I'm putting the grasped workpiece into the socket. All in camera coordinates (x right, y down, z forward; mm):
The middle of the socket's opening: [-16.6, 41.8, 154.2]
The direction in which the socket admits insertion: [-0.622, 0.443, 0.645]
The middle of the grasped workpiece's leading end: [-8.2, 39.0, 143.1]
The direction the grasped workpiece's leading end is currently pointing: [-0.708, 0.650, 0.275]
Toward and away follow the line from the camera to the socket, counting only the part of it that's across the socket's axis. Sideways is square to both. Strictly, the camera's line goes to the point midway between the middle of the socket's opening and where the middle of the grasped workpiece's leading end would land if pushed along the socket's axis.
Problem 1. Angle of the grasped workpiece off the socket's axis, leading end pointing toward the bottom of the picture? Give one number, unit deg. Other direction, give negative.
13

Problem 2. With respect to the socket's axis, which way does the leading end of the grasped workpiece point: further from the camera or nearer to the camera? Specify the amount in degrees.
nearer, 22 deg

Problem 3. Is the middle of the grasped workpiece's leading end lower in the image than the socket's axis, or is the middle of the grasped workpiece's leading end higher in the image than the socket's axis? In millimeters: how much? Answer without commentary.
lower, 3.4 mm

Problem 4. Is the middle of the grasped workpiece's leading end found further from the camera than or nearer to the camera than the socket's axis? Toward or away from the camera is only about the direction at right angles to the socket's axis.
nearer
